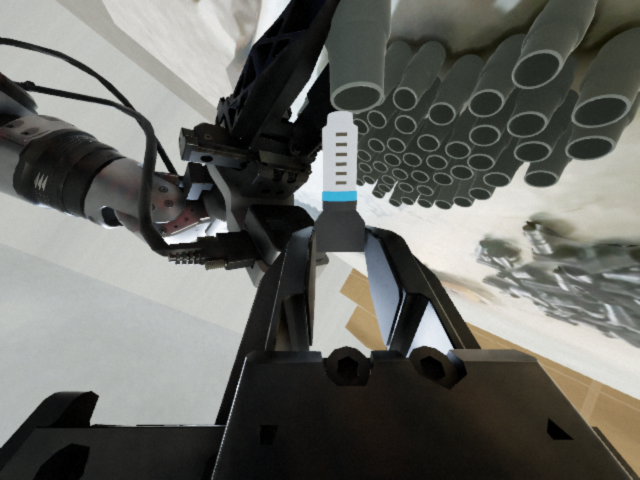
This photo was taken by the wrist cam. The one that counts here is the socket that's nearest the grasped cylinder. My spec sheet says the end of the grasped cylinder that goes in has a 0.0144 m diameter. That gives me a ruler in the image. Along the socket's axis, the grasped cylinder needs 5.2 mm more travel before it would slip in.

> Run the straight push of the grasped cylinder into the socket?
Not yet. Swing the grasped cylinder's rear end 11° to the near side, pivoting on its leading end. Shift the grasped cylinder 7 mm right. Then slide it straight in.
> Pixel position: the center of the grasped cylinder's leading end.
(340, 114)
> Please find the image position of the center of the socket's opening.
(356, 100)
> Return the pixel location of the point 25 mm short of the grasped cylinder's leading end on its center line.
(339, 178)
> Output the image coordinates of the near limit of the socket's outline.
(357, 86)
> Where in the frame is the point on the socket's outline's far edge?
(355, 112)
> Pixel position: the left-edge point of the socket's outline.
(333, 102)
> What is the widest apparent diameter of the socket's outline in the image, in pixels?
47
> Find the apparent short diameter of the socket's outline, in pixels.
26
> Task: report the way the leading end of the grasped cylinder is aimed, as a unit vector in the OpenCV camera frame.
[-0.02, -0.96, -0.26]
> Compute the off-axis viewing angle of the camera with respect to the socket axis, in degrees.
62
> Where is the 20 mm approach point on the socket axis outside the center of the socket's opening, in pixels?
(356, 151)
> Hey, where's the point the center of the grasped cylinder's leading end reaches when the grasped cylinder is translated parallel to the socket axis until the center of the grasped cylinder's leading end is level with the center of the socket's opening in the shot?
(339, 101)
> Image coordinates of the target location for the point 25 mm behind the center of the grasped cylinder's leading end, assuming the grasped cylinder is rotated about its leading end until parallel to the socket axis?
(340, 177)
